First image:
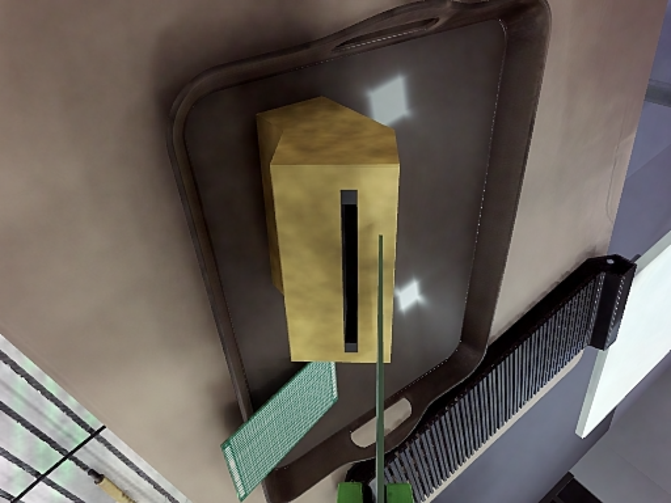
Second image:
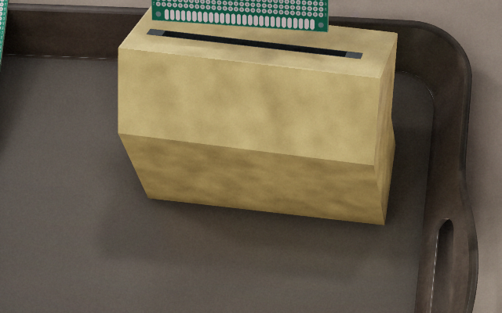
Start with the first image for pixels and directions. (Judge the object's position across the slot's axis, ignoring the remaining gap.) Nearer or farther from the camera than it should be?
farther
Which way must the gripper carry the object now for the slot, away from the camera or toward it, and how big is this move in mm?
Toward the camera, 4.1 mm.
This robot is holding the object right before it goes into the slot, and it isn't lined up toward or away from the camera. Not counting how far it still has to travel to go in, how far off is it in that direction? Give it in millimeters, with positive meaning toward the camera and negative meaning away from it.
-4.1 mm
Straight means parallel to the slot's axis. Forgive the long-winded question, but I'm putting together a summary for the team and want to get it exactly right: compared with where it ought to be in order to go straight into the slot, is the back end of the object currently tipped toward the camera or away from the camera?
Away
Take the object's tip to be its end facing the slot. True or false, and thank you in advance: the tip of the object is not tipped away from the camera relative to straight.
True
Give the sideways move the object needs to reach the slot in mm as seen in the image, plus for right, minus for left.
-14.2 mm
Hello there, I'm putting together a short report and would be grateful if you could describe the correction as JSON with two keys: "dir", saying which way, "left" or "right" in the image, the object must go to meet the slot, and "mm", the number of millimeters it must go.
{"dir": "left", "mm": 14.2}
